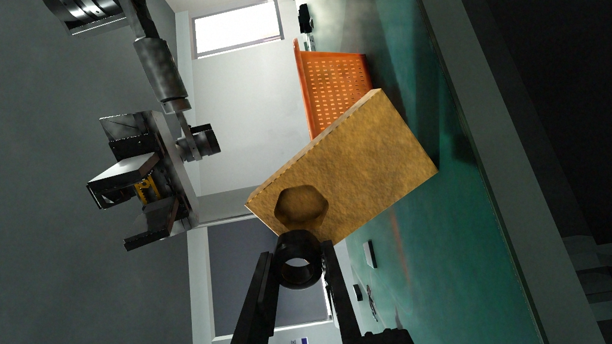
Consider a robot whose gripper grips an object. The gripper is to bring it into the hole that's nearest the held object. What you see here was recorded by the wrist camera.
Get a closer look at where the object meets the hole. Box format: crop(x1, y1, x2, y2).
crop(180, 140, 370, 330)
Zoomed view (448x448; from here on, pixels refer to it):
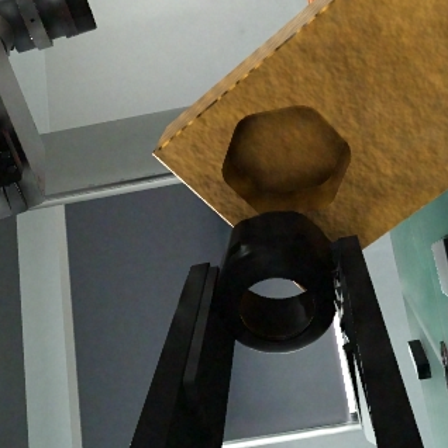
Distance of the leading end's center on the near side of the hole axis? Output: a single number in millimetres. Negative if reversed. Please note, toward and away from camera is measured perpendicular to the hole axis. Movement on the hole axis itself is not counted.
-31.7
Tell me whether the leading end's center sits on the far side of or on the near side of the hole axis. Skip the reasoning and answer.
far side
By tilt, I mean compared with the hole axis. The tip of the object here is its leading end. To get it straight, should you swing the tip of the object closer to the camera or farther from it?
closer
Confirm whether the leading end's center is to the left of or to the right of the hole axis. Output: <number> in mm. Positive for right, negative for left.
-2.3
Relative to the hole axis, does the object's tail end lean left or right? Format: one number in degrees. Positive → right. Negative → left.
0
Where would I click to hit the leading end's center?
[278, 257]
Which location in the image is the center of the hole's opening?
[286, 163]
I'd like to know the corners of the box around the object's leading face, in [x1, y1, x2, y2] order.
[224, 210, 332, 302]
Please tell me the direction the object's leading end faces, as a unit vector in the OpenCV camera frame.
[-0.02, -0.27, 0.96]
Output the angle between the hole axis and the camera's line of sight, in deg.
29 degrees
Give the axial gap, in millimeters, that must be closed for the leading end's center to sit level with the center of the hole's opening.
10.6 mm
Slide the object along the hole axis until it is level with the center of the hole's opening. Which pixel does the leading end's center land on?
[278, 238]
